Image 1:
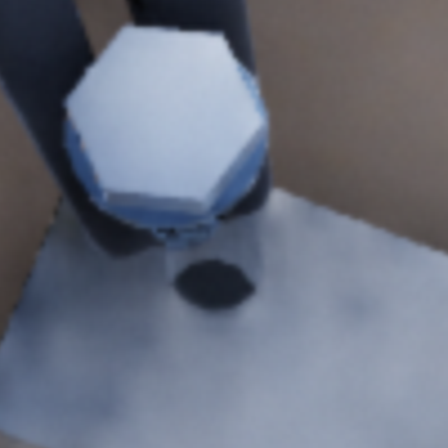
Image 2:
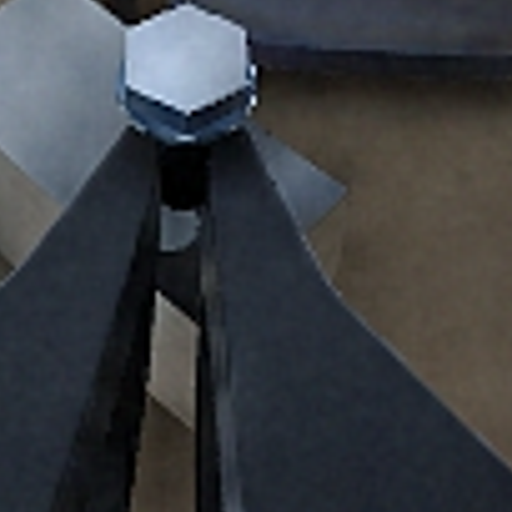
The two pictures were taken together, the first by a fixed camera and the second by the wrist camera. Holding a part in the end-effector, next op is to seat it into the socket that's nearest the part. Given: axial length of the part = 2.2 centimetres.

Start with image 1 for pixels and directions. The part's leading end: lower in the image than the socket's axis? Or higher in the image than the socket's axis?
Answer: Higher

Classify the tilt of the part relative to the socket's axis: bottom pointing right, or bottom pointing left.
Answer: Right

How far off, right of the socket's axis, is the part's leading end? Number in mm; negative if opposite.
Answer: -2.6

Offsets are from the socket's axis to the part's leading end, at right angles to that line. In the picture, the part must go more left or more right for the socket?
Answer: More right
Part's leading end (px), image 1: [178, 208]
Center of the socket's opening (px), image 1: [215, 262]
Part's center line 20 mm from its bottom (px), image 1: [164, 119]
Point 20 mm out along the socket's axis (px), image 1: [221, 187]
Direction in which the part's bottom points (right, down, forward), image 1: [0.05, 0.33, 0.94]
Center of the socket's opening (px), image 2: [167, 224]
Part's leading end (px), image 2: [183, 185]
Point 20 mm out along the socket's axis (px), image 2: [159, 119]
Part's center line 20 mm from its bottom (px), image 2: [186, 67]
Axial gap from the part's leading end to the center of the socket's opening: 11.1 mm
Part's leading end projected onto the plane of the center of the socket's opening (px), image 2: [186, 239]
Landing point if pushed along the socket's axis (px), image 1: [177, 248]
